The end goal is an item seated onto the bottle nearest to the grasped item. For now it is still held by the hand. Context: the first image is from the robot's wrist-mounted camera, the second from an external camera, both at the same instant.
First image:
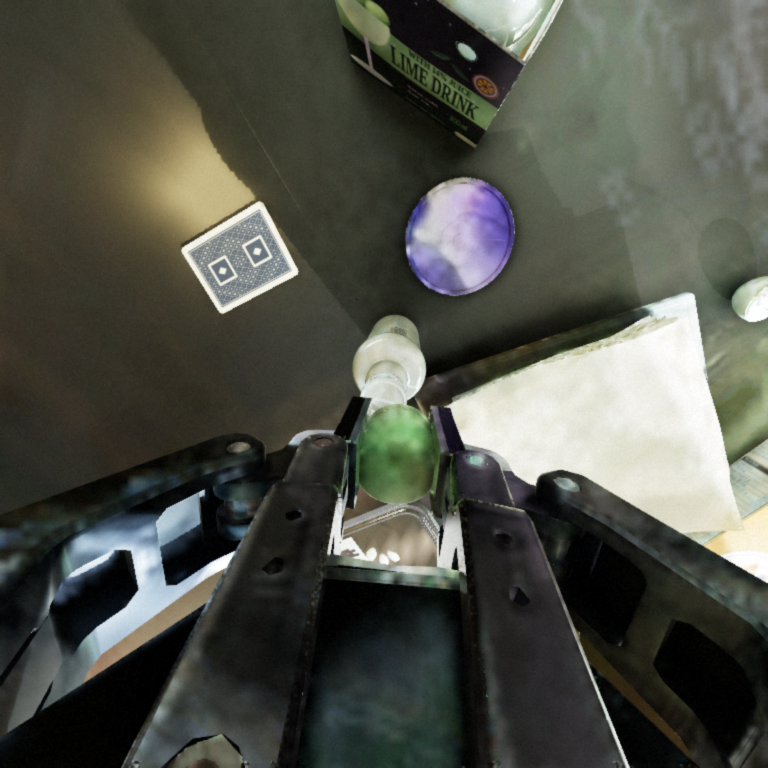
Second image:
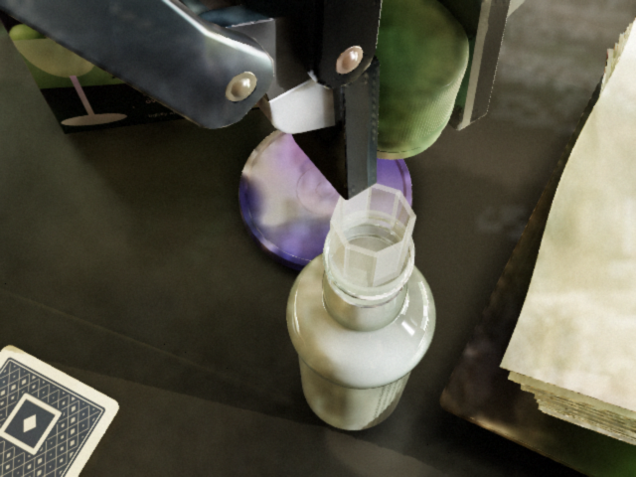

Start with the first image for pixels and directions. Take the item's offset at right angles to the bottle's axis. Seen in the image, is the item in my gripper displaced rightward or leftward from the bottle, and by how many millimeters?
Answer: Rightward, 8.3 mm
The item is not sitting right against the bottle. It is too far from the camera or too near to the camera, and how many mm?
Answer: Too near to the camera, by 9.4 mm.
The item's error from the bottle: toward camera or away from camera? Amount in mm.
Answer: Toward camera, 9.4 mm.
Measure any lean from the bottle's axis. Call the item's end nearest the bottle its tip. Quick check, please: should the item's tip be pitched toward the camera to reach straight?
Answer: No
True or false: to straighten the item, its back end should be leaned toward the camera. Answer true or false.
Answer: true
